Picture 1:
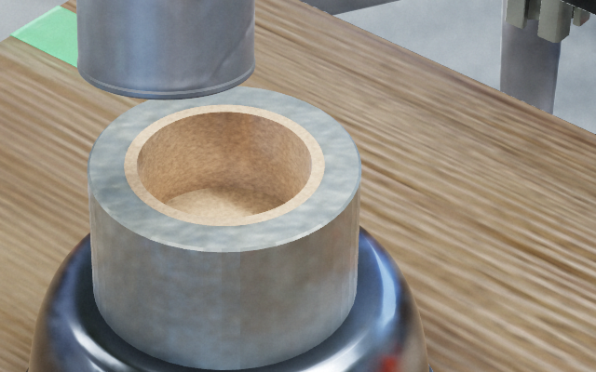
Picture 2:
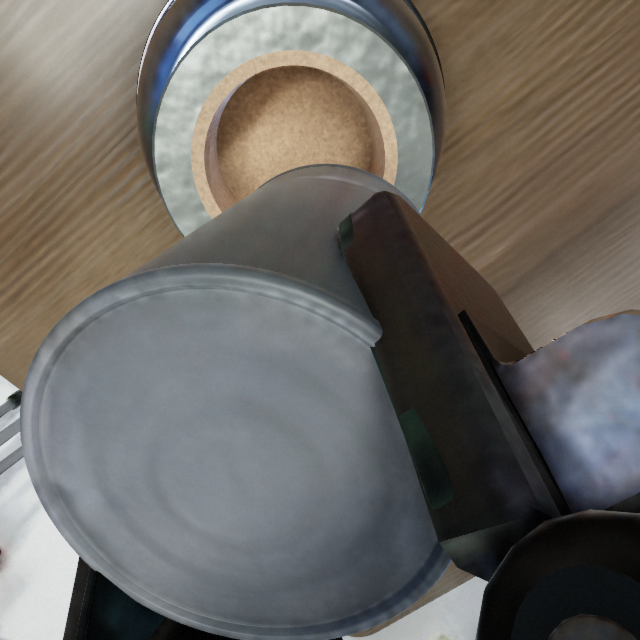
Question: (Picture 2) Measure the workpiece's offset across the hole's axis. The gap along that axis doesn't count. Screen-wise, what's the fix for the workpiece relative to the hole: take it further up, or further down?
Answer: Take it further up on the screen.
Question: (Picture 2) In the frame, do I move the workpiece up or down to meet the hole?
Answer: up
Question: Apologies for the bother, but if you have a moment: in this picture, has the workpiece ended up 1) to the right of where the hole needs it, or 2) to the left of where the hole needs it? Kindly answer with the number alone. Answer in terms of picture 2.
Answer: 1
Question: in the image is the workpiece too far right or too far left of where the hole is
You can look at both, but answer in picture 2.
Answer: too far right
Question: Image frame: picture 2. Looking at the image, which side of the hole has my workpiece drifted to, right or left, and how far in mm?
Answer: Right, 6 mm
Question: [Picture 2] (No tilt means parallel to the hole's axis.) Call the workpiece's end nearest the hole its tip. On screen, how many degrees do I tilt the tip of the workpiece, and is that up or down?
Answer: 2°, up
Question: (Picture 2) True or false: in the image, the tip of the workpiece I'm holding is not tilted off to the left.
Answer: True
